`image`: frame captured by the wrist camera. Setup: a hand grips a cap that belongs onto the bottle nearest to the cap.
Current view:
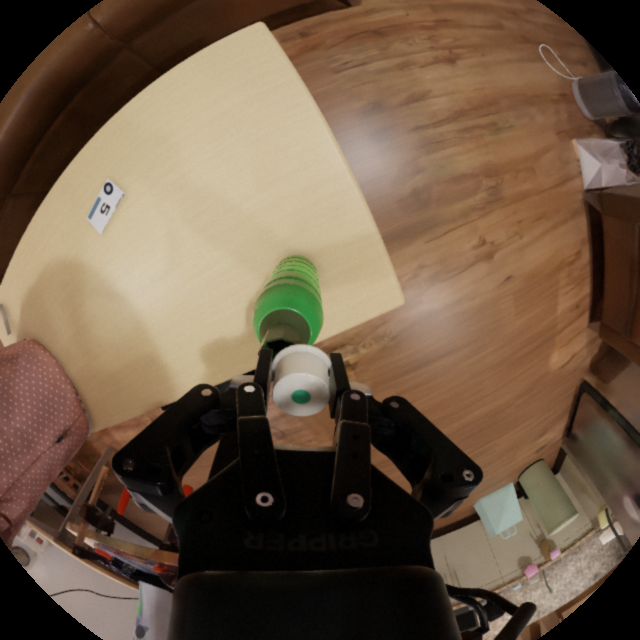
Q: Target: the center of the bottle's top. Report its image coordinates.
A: (280, 357)
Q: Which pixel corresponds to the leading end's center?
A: (302, 370)
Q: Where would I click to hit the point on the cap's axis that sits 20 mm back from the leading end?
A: (301, 392)
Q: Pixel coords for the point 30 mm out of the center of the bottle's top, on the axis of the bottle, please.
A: (274, 385)
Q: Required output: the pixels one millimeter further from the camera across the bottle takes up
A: 1.3
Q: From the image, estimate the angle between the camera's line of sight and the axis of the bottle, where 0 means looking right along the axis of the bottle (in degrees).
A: 32°
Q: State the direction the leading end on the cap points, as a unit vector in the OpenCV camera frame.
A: [-0.03, -0.43, 0.90]
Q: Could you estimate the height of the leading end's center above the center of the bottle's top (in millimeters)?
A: 18.1 mm
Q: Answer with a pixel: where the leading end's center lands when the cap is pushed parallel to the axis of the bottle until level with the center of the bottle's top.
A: (302, 354)
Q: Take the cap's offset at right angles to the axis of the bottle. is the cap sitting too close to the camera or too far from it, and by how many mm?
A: too close to the camera, 4.5 mm
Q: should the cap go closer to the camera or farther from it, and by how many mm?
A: farther from the camera, 4.5 mm
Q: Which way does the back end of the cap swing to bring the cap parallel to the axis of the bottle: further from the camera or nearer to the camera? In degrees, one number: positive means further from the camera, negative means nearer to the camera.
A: -2
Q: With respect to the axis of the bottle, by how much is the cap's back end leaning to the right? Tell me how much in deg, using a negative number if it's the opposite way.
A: 0
